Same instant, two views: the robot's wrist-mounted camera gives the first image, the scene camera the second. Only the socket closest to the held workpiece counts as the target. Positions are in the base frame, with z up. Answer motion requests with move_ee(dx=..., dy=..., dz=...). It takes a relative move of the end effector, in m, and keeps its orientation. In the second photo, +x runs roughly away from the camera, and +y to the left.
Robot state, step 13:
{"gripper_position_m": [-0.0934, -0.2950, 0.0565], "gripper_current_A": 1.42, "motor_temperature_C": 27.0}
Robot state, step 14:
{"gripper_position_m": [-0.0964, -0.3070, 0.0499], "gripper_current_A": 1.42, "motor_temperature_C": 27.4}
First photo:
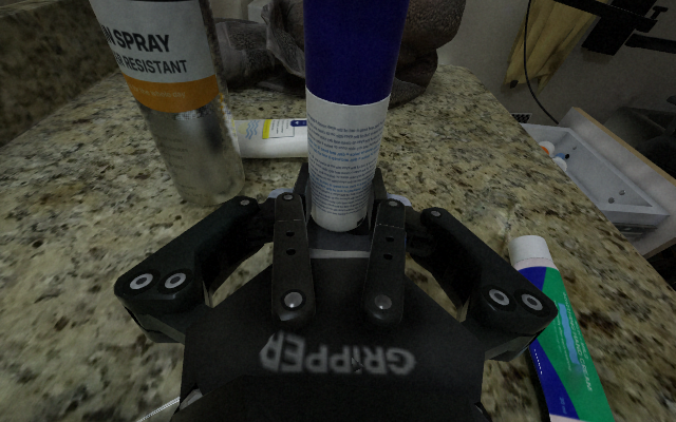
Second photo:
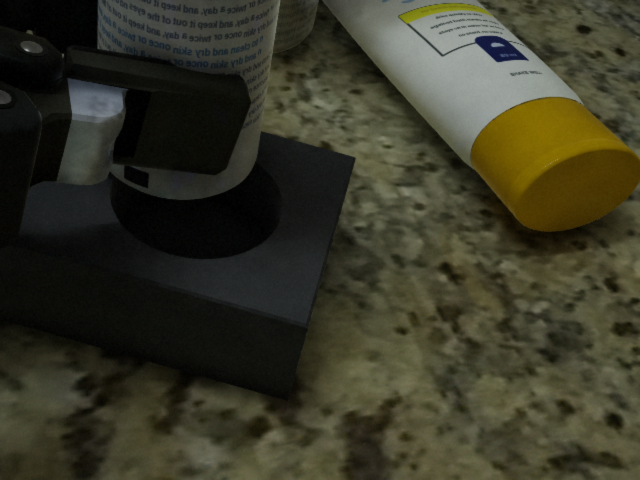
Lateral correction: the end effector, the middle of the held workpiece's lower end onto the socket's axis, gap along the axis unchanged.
move_ee(dx=-0.0123, dy=-0.0058, dz=0.0000)
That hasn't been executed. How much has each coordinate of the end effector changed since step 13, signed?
[-0.0030, -0.0120, -0.0066]
